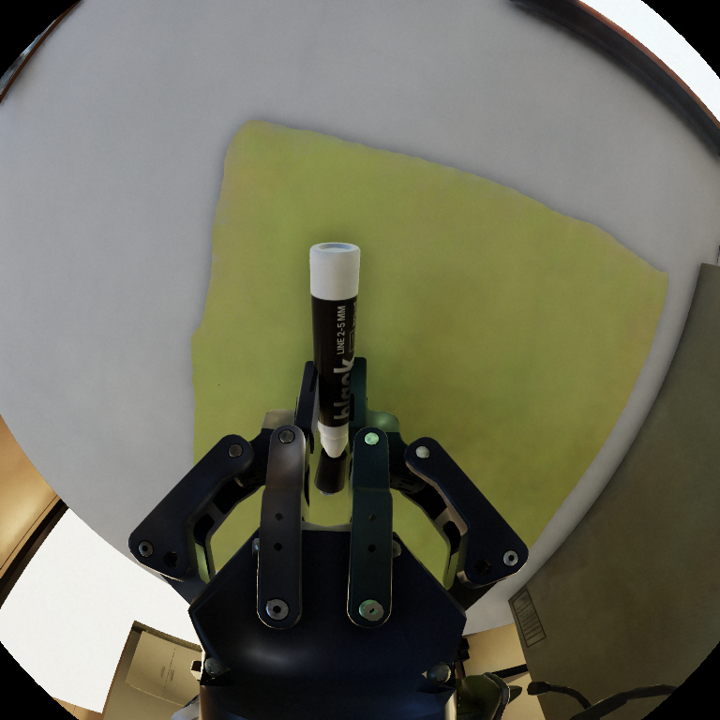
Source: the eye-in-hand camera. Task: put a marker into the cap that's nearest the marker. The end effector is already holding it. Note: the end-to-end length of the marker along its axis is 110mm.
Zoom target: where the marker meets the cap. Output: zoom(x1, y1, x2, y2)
zoom(260, 340, 390, 470)
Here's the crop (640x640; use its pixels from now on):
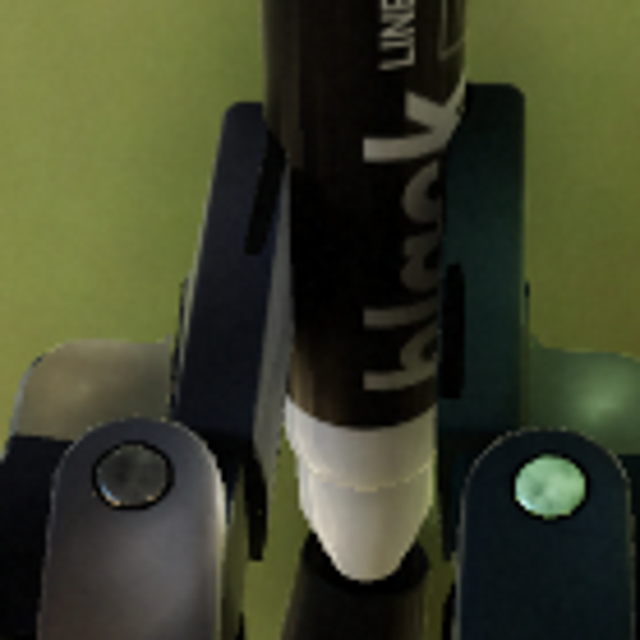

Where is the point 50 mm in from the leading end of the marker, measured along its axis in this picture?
(364, 196)

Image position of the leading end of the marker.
(366, 553)

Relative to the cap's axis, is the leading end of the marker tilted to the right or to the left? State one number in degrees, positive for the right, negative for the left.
6

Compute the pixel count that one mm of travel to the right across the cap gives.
8.7

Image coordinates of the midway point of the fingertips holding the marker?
(366, 160)

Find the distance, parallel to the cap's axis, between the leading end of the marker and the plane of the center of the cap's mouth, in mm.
3.0 mm

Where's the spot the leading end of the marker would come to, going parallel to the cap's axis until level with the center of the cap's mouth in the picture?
(363, 574)

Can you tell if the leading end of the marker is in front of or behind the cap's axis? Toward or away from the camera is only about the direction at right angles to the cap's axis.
in front

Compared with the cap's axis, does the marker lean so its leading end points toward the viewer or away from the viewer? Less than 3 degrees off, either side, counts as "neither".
away

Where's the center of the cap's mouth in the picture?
(365, 557)

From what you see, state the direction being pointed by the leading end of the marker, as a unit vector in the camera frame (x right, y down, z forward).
[-0.05, 0.84, 0.54]

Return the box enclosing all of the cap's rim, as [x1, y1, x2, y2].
[302, 520, 427, 597]

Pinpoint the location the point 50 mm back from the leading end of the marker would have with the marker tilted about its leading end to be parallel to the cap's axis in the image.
(434, 144)

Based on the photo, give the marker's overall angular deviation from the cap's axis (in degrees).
15 degrees
